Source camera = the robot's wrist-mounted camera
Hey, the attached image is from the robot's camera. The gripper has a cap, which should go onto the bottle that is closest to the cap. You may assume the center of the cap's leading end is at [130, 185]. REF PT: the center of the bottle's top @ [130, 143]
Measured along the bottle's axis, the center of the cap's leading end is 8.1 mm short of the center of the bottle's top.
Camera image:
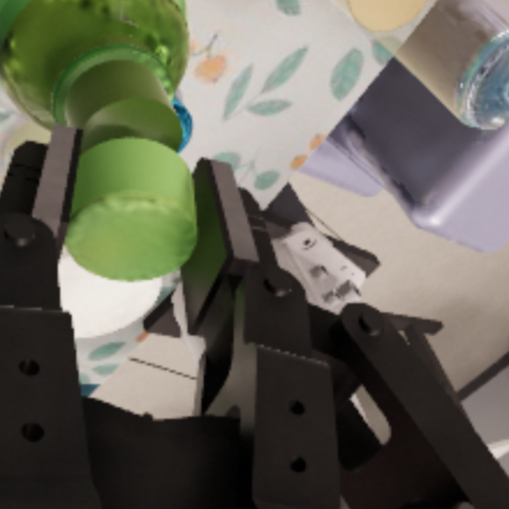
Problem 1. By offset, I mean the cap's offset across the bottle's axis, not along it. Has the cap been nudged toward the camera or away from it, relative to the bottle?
Away from it
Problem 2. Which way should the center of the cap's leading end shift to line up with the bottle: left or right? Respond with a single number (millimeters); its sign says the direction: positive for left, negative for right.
-3
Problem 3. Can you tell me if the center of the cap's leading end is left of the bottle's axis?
Yes
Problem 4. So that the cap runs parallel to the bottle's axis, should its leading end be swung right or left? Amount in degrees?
13° left
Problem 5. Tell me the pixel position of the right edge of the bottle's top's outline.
[182, 125]
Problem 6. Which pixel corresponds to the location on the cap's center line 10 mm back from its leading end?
[130, 217]
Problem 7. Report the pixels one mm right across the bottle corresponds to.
4.2
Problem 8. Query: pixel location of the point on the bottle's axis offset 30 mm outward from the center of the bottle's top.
[164, 236]
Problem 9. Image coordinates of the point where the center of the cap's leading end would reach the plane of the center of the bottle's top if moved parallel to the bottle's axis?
[122, 163]
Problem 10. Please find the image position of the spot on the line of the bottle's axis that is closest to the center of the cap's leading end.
[138, 165]
